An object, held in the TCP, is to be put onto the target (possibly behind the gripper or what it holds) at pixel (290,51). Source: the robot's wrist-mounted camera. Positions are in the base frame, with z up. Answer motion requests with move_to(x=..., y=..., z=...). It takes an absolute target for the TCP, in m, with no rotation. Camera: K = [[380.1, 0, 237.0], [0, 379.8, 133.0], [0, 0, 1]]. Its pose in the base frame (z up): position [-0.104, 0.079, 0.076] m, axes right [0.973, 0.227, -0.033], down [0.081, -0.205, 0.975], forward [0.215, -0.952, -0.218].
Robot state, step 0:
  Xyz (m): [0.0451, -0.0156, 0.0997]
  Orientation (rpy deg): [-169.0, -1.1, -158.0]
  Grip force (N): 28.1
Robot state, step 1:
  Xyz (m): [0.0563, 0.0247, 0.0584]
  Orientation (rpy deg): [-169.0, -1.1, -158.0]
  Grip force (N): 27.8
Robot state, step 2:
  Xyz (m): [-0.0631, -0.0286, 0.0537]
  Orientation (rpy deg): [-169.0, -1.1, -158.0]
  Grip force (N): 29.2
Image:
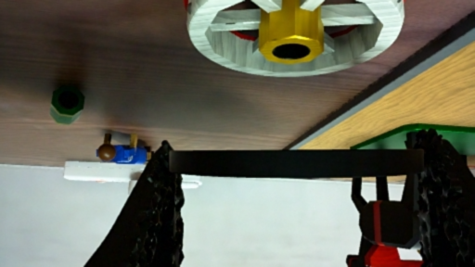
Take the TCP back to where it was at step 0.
move_to(x=0.0451, y=-0.0156, z=0.0997)
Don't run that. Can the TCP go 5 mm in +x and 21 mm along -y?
move_to(x=-0.0581, y=-0.0496, z=0.0537)
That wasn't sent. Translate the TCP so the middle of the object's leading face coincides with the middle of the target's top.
move_to(x=-0.0638, y=-0.0267, z=0.0228)
